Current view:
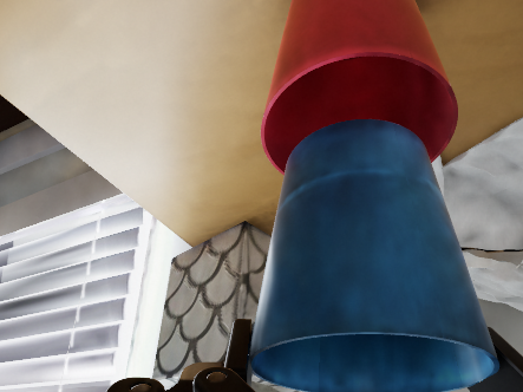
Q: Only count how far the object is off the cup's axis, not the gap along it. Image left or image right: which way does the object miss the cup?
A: Image left
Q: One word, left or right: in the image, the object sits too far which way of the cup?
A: left
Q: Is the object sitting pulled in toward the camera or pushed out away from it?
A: Pushed out away from the camera, 7.9 mm.
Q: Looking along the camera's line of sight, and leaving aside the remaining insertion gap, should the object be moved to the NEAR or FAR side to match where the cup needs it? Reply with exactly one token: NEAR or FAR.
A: NEAR
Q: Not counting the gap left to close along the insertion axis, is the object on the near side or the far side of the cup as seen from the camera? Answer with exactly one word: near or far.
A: far
